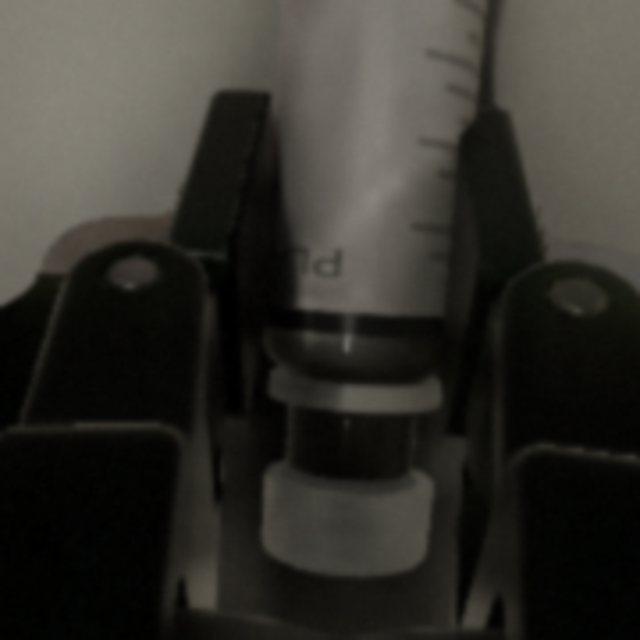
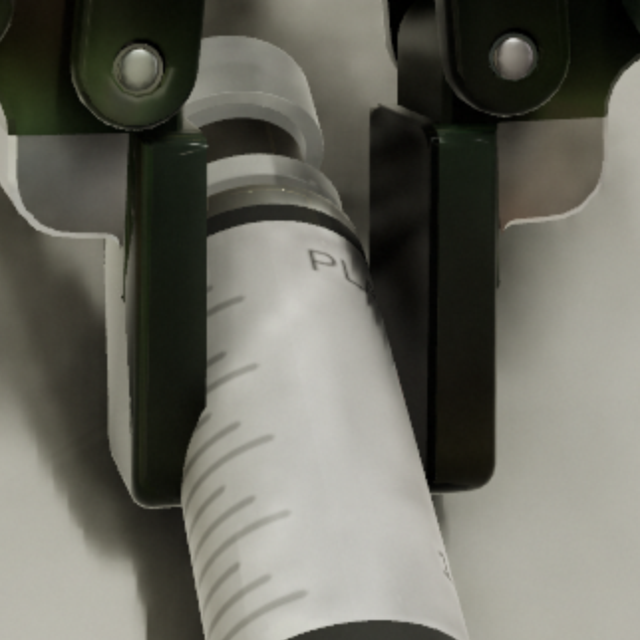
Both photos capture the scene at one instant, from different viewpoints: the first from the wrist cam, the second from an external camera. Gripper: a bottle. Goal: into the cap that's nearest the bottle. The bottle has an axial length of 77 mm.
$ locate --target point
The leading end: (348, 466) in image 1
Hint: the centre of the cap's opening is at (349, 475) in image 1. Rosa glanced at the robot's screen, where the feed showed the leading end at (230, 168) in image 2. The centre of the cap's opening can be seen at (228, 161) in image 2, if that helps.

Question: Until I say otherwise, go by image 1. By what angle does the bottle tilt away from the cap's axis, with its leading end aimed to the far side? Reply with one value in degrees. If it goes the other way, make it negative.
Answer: 0

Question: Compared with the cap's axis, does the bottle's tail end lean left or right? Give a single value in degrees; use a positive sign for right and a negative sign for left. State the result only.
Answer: 0
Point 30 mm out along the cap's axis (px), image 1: (367, 241)
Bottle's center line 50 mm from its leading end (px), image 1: (378, 62)
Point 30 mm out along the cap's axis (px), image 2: (270, 359)
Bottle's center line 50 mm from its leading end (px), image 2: (308, 519)
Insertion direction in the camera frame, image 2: [-0.09, -0.72, 0.69]
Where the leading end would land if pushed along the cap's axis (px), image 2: (229, 161)
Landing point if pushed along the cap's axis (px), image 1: (348, 475)

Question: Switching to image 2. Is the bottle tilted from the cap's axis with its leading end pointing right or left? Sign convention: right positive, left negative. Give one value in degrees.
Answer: 0

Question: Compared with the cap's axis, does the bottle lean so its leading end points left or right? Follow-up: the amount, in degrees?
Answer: 0 degrees
